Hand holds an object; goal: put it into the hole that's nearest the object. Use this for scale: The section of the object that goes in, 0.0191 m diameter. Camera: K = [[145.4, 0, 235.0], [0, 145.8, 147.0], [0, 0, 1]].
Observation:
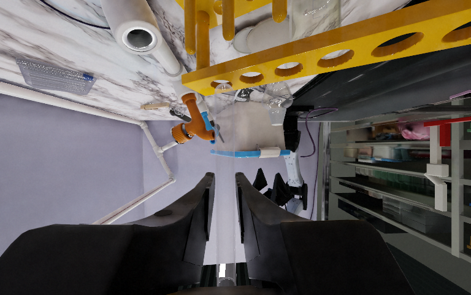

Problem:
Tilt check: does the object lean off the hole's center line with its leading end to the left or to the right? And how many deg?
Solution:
0°

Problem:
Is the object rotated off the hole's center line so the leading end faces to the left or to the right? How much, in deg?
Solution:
0°

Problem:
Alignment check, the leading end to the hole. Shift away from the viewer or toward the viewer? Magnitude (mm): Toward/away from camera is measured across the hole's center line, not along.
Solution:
Unclear from this view: probably between 2 mm toward and 9 mm away. A closer look or another angle would help.

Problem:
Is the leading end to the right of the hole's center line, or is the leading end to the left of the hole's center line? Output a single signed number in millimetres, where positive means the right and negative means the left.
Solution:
+3

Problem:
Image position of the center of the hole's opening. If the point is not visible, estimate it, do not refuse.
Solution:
[221, 85]

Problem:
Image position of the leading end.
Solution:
[224, 84]

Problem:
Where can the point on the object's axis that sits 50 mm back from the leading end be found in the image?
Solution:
[224, 134]

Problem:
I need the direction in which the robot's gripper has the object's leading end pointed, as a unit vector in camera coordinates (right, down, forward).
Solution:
[-0.01, -1.00, 0.00]

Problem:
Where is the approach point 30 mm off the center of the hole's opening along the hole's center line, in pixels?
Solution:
[221, 114]

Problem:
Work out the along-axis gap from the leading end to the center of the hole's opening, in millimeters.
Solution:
0 mm

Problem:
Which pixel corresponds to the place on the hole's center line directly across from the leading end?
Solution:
[221, 85]

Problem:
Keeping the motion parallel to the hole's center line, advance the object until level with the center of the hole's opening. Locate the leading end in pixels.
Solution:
[224, 83]
